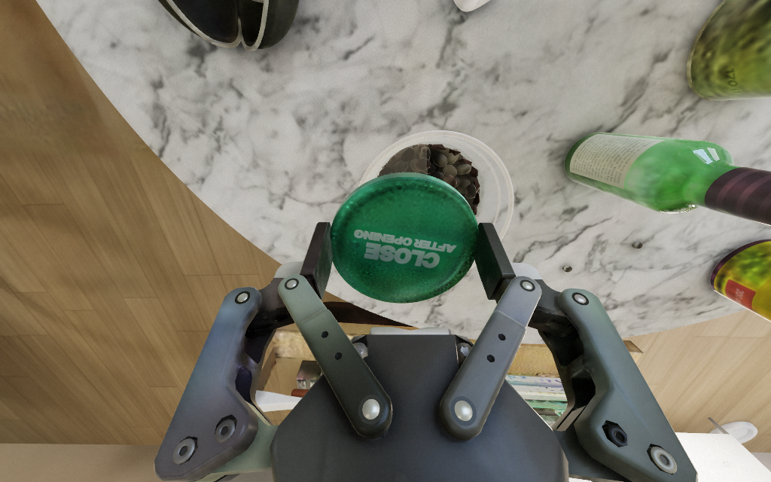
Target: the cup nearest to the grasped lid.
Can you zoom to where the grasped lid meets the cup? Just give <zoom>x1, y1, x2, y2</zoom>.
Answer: <zoom>150, 0, 570, 420</zoom>
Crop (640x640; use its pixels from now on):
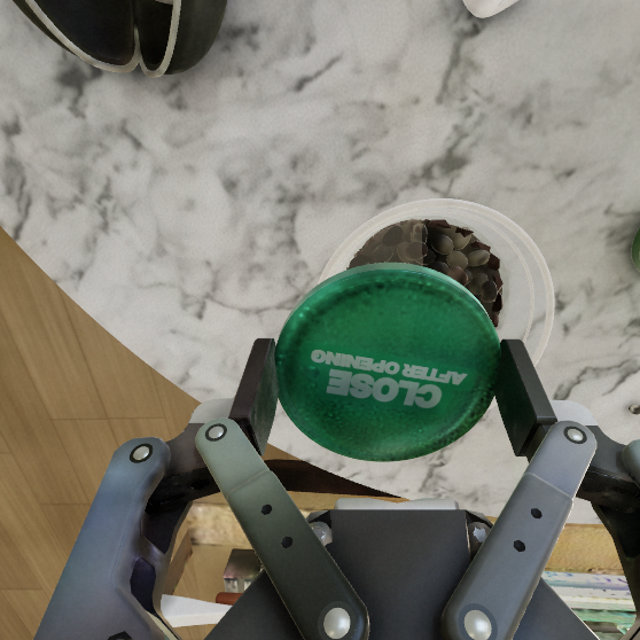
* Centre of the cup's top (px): (431, 329)
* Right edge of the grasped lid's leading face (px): (497, 346)
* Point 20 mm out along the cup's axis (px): (439, 350)
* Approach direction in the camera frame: [0.02, -0.45, 0.89]
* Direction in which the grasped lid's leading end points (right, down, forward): [0.01, -0.53, 0.85]
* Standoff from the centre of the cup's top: 11.1 mm
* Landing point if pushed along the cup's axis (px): (384, 359)

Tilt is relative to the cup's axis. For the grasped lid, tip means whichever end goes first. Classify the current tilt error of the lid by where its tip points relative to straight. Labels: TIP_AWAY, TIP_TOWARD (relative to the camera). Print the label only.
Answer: TIP_TOWARD

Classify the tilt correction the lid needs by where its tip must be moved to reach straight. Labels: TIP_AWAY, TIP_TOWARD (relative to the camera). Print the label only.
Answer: TIP_AWAY

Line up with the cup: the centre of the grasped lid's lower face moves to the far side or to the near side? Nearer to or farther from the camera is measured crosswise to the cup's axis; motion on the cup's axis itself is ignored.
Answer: Near side

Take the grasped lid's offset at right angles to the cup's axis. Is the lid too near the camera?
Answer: No

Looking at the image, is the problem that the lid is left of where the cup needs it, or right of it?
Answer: It's left of it.
